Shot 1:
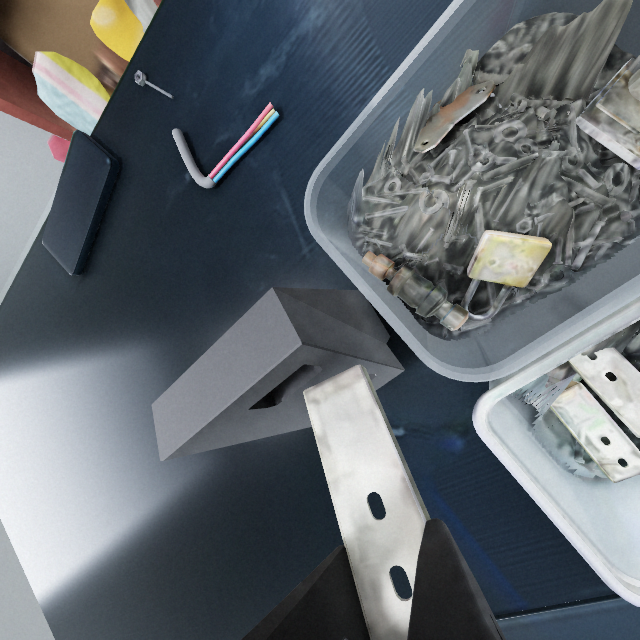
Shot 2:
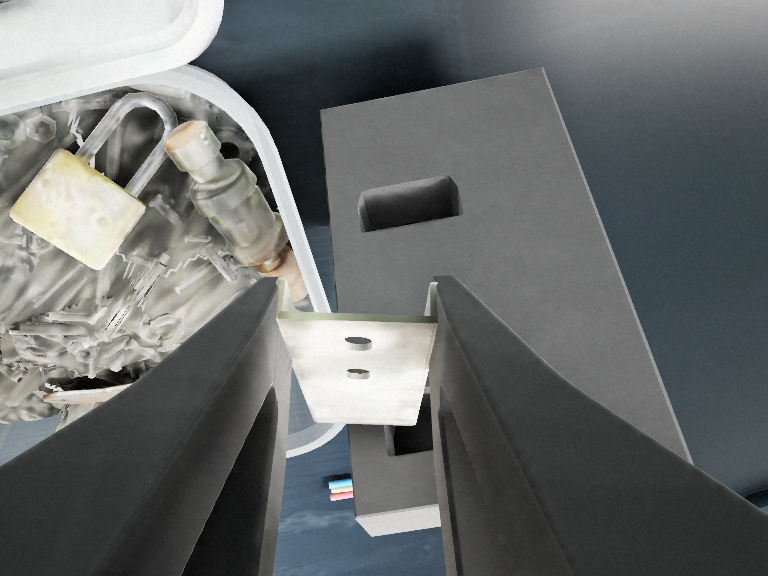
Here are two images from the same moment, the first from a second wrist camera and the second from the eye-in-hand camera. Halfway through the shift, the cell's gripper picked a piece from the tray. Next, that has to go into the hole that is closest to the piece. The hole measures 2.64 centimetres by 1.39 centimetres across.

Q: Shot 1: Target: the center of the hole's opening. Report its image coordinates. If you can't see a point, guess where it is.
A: [287, 388]

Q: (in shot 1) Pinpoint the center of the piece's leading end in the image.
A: [335, 379]

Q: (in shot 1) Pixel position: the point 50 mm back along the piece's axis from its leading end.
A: [410, 594]

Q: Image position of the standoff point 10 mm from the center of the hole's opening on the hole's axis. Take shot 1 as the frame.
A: [300, 415]

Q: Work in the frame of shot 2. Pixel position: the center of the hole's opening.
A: [445, 414]

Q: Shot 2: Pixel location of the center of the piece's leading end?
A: [365, 405]

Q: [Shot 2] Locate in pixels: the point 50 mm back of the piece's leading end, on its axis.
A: [358, 307]

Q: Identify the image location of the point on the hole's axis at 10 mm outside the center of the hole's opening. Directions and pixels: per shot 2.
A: [442, 397]

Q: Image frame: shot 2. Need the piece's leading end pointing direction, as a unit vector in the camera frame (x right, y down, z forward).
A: [-0.01, 0.43, 0.90]

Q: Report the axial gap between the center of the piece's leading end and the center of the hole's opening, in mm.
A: 7 mm

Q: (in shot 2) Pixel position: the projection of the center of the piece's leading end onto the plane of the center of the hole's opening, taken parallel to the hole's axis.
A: [371, 416]

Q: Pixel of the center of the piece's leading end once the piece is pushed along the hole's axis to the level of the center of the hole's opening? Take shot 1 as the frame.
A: [325, 361]

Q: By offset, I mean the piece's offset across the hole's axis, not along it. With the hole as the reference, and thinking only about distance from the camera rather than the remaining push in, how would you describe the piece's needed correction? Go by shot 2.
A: Closer to the camera

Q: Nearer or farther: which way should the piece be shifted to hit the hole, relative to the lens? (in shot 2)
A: Nearer

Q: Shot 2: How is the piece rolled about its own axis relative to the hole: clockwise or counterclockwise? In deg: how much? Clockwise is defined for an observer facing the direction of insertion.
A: Clockwise, 9°

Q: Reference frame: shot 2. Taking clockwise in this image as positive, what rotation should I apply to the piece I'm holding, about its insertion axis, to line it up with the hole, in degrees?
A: -9°

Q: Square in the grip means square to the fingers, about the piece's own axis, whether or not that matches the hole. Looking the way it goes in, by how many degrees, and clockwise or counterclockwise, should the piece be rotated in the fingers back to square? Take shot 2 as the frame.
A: It should be rotated 3° counterclockwise back to square.

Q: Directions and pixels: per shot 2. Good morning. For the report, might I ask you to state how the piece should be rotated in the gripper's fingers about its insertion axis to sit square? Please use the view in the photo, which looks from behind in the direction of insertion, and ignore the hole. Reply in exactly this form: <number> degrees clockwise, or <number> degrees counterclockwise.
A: 3 degrees counterclockwise

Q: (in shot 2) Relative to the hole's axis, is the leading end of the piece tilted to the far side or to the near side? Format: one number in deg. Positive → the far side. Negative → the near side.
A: 8

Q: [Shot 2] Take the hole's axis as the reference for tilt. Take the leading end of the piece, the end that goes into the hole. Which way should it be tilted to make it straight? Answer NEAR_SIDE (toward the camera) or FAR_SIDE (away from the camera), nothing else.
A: NEAR_SIDE

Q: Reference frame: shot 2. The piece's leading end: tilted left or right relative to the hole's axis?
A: Left
